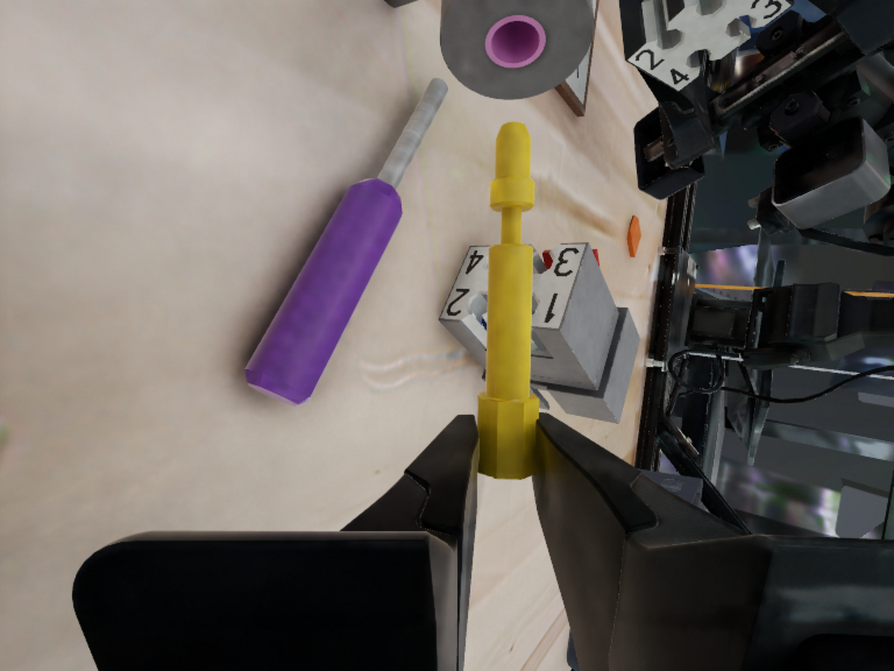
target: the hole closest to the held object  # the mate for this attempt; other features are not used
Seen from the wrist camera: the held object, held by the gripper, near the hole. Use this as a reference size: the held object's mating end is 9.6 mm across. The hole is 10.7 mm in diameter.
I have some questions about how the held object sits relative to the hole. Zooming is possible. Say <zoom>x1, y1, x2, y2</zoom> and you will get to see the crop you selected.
<zoom>280, 0, 690, 410</zoom>
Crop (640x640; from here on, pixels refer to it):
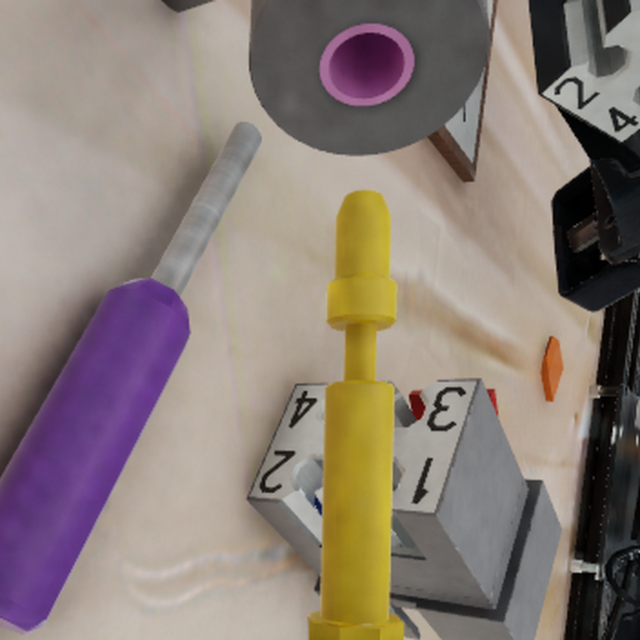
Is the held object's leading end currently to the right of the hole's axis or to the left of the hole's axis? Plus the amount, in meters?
0.000 m
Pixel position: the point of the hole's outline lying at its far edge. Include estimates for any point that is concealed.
(366,98)
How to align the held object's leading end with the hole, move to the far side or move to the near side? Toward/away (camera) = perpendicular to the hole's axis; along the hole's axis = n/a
near side
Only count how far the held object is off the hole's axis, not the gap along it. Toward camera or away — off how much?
2 mm away from the camera.
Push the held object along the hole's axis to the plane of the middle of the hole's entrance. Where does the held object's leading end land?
(363,77)
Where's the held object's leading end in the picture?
(363,196)
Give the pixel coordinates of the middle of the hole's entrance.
(366,67)
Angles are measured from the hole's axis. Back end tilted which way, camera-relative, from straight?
Away from the camera.
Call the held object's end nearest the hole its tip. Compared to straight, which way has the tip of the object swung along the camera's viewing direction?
Toward the camera
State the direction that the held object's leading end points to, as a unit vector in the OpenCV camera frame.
[0.01, -1.00, -0.05]
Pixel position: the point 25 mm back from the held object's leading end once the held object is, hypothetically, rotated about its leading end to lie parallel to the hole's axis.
(363,359)
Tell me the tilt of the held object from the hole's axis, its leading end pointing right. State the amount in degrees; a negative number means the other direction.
1
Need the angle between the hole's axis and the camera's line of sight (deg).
42
